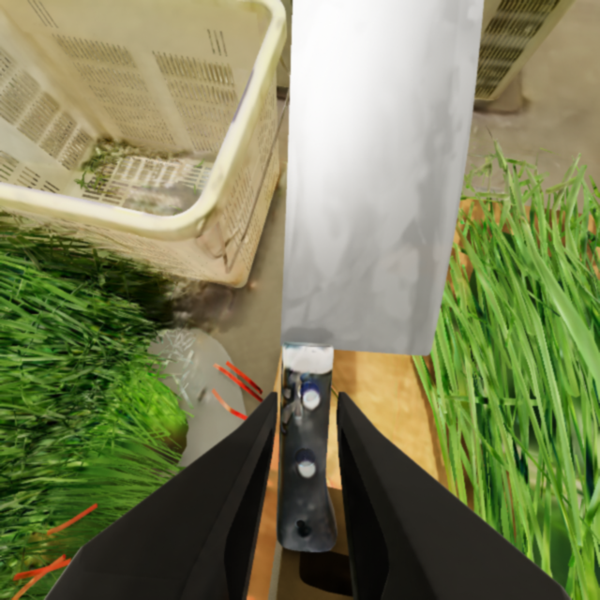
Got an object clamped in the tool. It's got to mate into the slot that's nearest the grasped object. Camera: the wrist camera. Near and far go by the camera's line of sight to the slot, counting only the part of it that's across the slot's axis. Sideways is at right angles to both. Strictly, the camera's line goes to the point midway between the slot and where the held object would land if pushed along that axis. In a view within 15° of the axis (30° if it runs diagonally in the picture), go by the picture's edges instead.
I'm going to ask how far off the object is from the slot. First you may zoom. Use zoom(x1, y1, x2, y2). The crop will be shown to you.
zoom(150, 260, 490, 600)
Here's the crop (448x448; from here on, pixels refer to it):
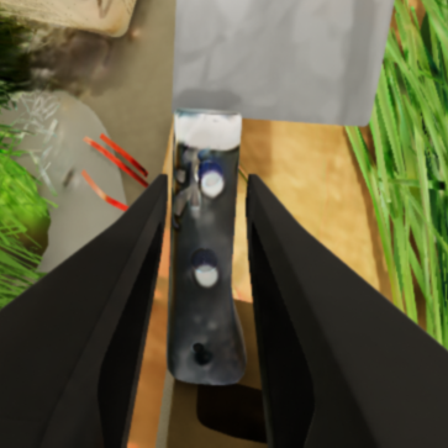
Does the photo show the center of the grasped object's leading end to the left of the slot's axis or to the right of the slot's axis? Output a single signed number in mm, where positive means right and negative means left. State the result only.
-18
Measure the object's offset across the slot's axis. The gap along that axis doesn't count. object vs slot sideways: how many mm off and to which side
18 mm, left
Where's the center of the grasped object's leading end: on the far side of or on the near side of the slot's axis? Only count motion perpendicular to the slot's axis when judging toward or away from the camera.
far side
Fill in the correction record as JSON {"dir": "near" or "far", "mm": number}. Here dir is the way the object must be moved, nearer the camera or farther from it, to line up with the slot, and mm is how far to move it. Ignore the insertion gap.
{"dir": "near", "mm": 2}
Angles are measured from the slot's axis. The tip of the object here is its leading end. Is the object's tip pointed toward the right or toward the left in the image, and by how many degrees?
Toward the right, 3.6°
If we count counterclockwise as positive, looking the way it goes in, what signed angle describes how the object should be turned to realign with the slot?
-1.9°
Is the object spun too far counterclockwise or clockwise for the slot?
Counterclockwise
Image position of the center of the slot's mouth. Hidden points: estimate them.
(241, 410)
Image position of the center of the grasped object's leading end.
(199, 372)
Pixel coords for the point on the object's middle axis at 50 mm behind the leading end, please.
(218, 253)
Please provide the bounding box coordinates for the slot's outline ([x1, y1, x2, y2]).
[196, 377, 288, 445]
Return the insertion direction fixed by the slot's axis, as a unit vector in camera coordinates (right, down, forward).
[-0.20, 0.97, 0.14]
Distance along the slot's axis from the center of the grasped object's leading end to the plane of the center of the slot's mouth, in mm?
1 mm
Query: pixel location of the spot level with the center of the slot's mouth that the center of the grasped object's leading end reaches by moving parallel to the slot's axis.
(198, 375)
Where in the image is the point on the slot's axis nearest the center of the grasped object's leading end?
(242, 407)
